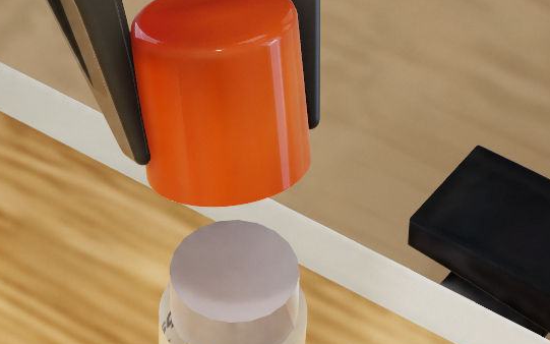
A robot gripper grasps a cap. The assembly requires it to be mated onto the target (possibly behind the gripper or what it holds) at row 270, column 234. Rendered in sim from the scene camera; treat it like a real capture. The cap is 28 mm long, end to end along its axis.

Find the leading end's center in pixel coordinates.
[229, 167]
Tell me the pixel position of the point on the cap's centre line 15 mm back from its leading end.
[218, 84]
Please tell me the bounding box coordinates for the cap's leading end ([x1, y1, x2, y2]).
[146, 128, 311, 208]
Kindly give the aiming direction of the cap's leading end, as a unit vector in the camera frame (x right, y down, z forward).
[0.08, 0.87, 0.49]
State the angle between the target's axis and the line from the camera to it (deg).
38
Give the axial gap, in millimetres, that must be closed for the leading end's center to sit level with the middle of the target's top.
25 mm
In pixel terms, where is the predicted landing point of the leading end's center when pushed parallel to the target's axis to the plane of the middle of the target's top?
[229, 261]
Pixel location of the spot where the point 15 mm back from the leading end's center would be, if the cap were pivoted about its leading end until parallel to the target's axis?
[229, 106]
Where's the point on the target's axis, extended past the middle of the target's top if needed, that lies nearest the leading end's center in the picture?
[235, 176]
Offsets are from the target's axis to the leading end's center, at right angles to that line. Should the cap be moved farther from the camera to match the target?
No
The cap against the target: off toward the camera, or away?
away
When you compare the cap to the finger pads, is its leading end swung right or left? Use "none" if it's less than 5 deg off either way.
none
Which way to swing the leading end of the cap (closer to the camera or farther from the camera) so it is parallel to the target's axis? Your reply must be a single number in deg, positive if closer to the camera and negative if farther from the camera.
-22
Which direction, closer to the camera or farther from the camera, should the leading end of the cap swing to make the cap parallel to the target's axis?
Farther
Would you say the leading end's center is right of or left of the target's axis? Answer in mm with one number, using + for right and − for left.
-1
